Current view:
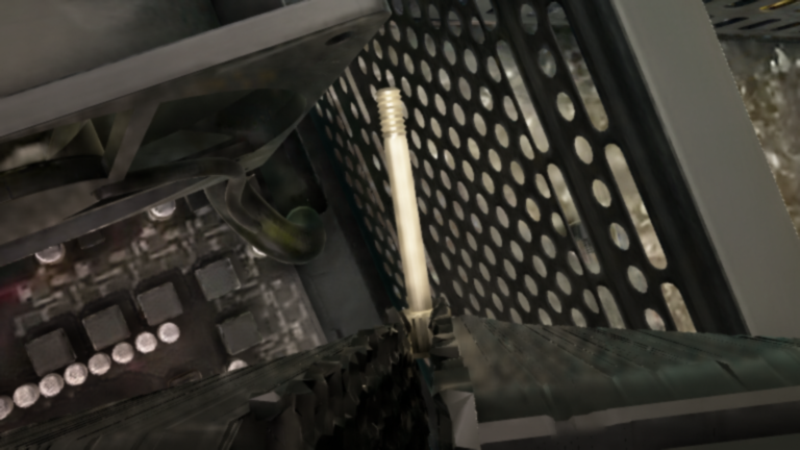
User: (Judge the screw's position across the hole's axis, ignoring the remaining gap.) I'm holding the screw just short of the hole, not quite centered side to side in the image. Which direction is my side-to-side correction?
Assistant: Leftward.
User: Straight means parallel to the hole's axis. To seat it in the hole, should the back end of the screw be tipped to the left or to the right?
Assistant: right
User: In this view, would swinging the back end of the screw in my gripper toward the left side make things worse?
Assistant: Yes
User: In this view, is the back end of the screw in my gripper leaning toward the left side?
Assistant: Yes
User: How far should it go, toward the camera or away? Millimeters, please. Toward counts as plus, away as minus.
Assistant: +1.6 mm
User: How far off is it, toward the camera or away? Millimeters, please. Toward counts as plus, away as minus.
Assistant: -1.6 mm
